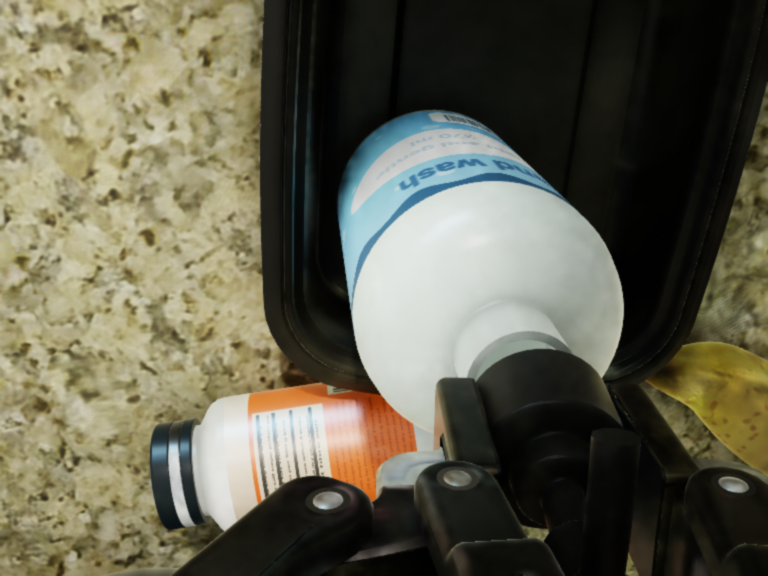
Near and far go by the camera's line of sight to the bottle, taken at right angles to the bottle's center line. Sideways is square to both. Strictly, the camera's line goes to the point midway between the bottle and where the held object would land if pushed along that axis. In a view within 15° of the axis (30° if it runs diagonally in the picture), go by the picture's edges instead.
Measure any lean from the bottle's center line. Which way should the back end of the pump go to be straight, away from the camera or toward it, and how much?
Toward the camera, 1.5 degrees.
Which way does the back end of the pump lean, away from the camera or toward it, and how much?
Away from the camera, 1.5 degrees.
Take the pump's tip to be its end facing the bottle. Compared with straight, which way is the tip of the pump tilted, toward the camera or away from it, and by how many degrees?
Toward the camera, 1.5°
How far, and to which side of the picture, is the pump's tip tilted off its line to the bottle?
6.7° to the right
